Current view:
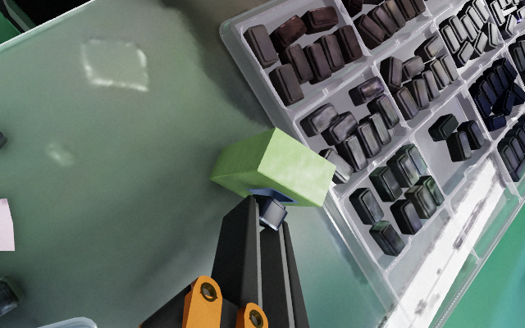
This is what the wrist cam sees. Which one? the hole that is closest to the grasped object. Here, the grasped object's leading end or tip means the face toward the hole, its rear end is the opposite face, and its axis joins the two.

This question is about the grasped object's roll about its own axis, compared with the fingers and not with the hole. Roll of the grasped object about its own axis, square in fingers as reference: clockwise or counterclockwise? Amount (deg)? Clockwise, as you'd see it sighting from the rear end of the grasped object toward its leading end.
counterclockwise, 1.2°

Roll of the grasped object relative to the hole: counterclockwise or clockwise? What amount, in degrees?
clockwise, 1.9°

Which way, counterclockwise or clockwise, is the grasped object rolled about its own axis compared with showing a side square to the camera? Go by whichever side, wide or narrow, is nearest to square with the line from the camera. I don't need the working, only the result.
clockwise

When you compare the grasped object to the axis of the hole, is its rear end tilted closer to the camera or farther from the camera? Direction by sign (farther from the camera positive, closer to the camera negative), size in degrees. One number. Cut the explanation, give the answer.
-0.4

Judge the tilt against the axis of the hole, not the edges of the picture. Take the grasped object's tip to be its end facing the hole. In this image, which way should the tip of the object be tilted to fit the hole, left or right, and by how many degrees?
Left, 8.5 degrees

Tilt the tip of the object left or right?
Left

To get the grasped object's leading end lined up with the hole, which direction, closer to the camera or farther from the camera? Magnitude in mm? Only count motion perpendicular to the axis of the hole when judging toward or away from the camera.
Hard to tell from this view: probably between 2 mm closer and 10 mm farther. I'd look again from closer, or from another side.

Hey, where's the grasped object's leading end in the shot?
(269, 200)

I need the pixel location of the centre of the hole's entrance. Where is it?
(270, 195)

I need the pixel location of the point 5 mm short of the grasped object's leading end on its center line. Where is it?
(264, 208)

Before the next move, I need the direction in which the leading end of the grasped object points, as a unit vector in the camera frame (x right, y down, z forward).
[0.51, -0.81, 0.28]

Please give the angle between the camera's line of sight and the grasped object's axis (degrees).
78.3°

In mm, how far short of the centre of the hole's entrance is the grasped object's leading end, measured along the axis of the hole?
4 mm

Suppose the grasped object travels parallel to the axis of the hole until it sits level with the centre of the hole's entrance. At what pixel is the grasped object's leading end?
(271, 193)

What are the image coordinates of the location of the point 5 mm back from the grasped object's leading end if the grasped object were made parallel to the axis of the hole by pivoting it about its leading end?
(265, 208)
